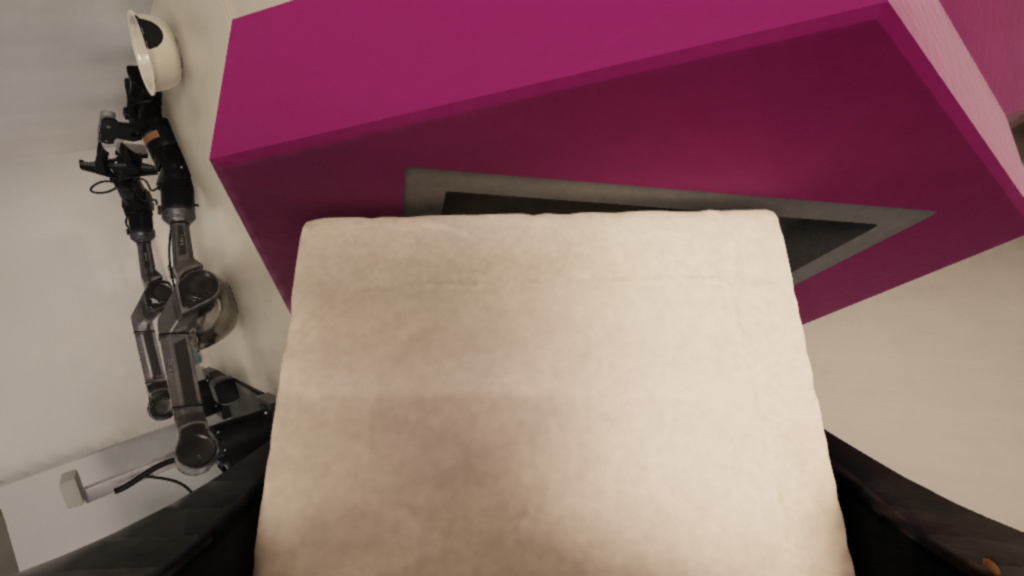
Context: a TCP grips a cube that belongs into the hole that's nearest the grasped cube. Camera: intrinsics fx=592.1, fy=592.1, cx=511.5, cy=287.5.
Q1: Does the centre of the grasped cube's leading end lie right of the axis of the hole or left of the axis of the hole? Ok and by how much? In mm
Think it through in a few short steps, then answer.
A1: Leading end at (534, 299), hole at (601, 284)
Gap along the axis ≈ 4.1 mm
Pushed straight in, it lands at (534, 282)
Its miss has a component of 66.8 px left
Scale that way ≈ 4.28 px/mm
Offset = 66.8 / 4.28 = 15.6 mm
=> Left, 15.6 mm
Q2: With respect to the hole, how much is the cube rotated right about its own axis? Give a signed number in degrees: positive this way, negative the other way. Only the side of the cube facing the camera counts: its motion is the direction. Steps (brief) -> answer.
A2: Across its leading end, its midline runs from (360, 302) to (709, 295)
Matched to the hole, that would run from (355, 288) to (695, 308)
So it's rolled about 12° left
=> -12
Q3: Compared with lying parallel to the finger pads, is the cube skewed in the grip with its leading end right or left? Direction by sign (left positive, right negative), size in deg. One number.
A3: 1
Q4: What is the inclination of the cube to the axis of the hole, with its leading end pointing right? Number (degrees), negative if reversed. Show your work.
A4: Leading end at (534, 299)
50 mm back along its center line: (542, 534)
If it were straight, that would be at (542, 533)
The difference has a component of 0.8 px right
At about 4.99 px/mm, that's 0.8 / 4.99 = 0.2 mm
Its rear end leans asin(0.2 / 50) = 0° that way
=> 0
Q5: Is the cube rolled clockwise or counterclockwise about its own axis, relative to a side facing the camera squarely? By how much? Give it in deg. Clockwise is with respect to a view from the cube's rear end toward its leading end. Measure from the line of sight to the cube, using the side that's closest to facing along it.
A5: Clockwise, 2°
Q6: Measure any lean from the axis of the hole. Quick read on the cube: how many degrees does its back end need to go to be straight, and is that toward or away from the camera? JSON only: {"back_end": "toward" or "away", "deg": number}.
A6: {"back_end": "away", "deg": 4}
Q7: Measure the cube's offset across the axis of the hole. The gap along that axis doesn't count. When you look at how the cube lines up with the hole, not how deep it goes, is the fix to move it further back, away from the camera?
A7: Yes
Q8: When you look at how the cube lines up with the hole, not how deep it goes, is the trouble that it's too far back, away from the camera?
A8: No
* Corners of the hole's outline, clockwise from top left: (446, 191), (879, 224), (680, 332), (419, 324)
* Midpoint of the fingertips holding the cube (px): (542, 436)
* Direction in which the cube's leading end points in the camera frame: [-0.02, -0.92, 0.39]
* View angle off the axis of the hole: 71°
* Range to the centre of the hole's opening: 14.2 cm
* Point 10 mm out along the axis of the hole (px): (604, 325)
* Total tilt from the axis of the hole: 4°
